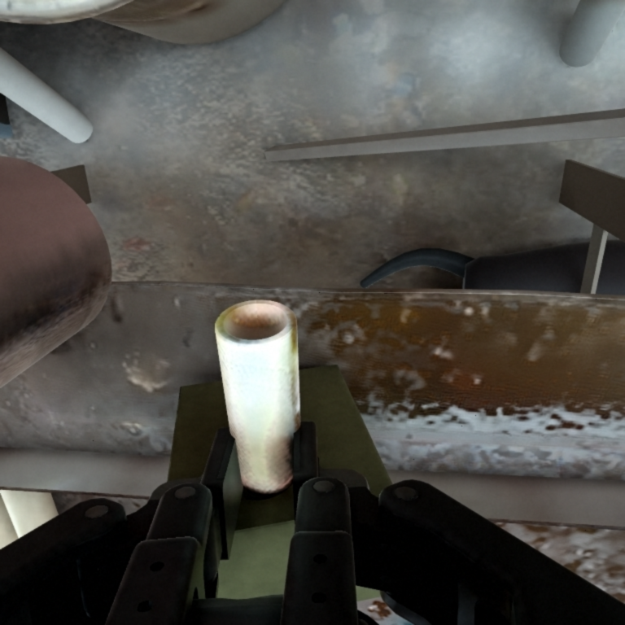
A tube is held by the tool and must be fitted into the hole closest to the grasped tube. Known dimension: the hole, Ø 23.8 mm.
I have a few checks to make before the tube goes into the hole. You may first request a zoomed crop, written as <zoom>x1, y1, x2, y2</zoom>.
<zoom>50, 275, 400, 625</zoom>
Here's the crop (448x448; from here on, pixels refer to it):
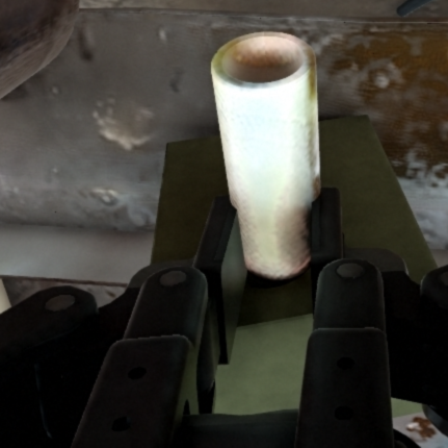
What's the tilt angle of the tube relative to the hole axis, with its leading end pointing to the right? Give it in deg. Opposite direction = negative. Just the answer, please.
-1
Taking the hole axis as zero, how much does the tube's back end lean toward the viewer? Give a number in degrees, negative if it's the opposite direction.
11
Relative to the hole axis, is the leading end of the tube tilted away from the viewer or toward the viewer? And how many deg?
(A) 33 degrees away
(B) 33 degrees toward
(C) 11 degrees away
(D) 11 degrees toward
C
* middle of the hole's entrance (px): (270, 255)
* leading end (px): (280, 245)
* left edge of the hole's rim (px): (225, 262)
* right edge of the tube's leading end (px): (322, 238)
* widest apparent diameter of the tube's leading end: 85 px
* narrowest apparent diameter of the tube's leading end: 67 px
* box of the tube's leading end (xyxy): [238, 212, 322, 281]
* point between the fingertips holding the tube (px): (279, 227)
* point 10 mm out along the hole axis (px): (266, 224)
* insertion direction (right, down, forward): [0.06, 0.92, 0.39]
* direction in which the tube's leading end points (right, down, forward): [0.01, 0.83, 0.55]
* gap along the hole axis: 3.0 mm
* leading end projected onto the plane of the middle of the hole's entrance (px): (281, 254)
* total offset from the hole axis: 2.9 mm
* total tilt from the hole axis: 11 degrees
